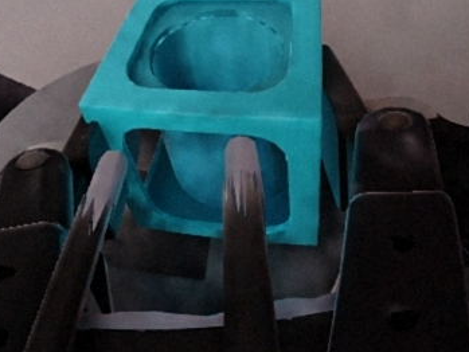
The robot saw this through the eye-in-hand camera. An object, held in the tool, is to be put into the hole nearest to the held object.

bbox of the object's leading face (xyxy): [136, 104, 322, 246]
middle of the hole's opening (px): (133, 191)
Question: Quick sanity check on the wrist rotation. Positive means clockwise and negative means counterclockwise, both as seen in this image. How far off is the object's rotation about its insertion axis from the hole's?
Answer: 3°
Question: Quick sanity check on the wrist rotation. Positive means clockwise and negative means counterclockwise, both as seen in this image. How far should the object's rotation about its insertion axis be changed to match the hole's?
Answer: -3°
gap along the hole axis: 3 mm
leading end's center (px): (237, 167)
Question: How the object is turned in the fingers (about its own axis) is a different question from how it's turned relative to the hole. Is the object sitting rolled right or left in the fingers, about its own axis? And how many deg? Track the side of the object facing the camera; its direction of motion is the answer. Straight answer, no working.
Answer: left, 12°
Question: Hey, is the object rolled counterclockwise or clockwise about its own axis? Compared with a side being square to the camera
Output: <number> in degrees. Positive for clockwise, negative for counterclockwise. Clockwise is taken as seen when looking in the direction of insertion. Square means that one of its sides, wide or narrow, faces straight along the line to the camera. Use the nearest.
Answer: 17
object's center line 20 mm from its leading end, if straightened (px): (229, 121)
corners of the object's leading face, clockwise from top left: (177, 104), (322, 106), (317, 246), (136, 232)
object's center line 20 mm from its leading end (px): (228, 117)
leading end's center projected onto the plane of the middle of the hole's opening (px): (238, 172)
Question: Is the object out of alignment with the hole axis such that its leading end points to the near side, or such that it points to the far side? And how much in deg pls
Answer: near side, 4°
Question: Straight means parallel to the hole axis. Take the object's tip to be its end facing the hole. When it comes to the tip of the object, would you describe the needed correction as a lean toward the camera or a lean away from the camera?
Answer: Away
